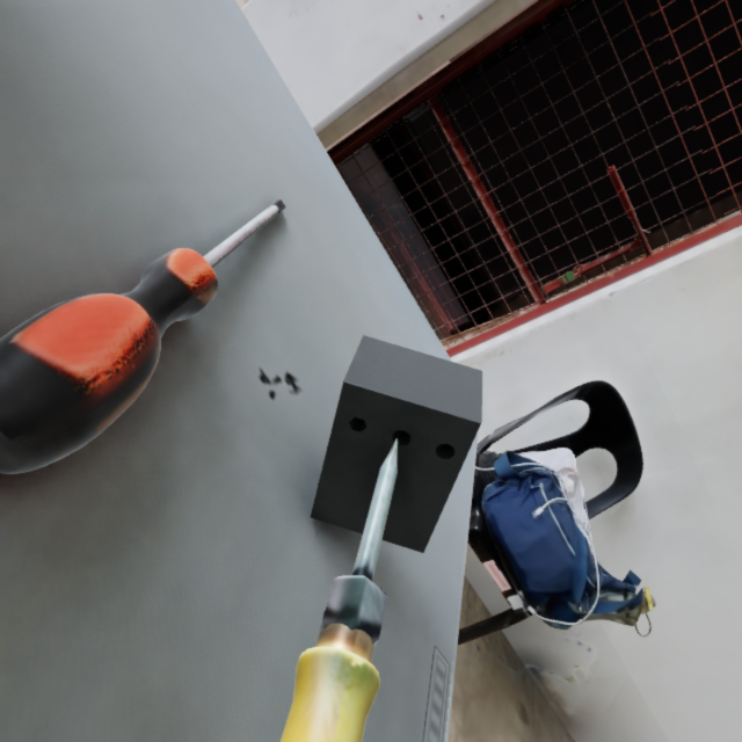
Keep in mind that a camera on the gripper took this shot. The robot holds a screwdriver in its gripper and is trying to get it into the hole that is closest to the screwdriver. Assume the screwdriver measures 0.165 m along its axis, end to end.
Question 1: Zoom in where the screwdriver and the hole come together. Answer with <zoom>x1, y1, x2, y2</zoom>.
<zoom>340, 380, 460, 500</zoom>
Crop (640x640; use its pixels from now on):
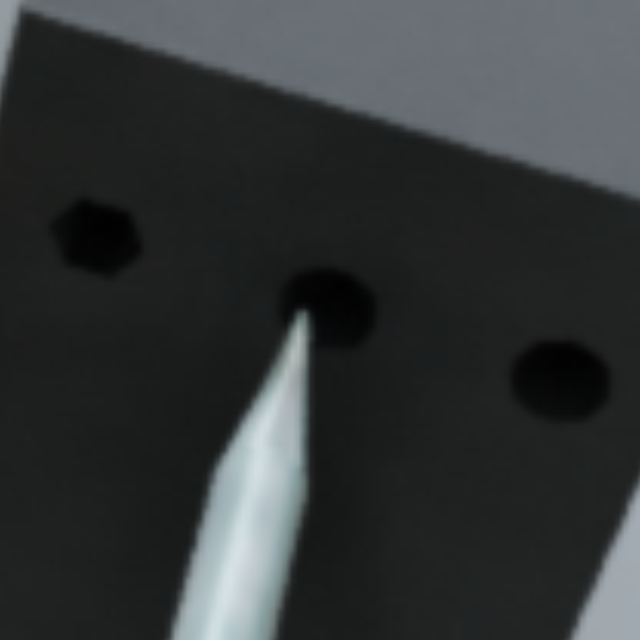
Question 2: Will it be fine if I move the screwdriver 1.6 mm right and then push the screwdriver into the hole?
No. Swing the screwdriver's tail end 5° towards the camera, pivoting on its leading end. Then make that move, and slide it straight in.
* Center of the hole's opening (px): [327, 309]
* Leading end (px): [296, 339]
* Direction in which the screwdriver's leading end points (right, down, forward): [0.21, -0.58, 0.79]
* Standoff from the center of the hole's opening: 3.4 mm
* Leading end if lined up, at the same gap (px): [320, 342]
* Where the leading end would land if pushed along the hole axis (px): [303, 306]
